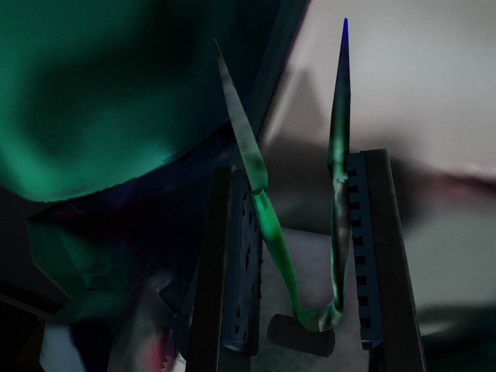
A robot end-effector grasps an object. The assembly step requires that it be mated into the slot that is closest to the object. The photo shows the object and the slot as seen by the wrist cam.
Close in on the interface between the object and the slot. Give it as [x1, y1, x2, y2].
[200, 142, 430, 372]
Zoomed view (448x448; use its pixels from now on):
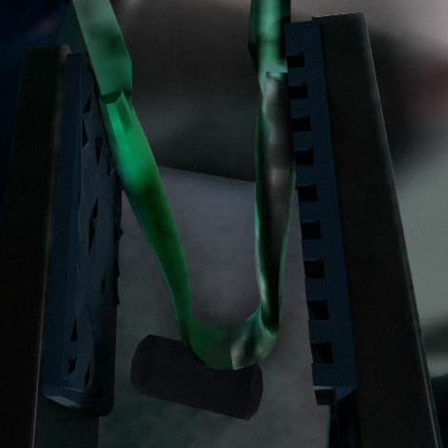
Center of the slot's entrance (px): (196, 375)
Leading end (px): (231, 350)
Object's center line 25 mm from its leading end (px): (222, 282)
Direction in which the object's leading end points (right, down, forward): [0.19, 0.72, 0.67]
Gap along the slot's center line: 0.19 cm
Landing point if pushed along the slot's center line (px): (230, 354)
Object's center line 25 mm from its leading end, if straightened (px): (242, 281)

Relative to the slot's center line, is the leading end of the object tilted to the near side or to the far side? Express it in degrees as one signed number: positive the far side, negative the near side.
2

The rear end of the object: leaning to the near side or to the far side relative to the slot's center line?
Near side

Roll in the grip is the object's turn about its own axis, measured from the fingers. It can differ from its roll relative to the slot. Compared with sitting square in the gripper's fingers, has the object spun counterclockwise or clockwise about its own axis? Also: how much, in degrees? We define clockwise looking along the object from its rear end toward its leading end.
9 degrees counterclockwise

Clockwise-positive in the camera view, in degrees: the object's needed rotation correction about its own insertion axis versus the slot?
17°

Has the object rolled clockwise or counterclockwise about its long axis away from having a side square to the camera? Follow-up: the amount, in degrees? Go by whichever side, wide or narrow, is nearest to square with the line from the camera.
2 degrees counterclockwise

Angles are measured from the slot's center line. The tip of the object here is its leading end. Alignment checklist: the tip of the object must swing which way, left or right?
left

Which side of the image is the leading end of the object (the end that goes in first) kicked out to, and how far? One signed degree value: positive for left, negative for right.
-8°

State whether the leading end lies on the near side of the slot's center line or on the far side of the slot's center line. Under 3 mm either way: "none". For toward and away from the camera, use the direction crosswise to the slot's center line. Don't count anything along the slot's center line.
Far side

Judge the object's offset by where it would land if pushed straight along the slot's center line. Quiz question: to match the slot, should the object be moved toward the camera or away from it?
Toward it
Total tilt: 8 degrees
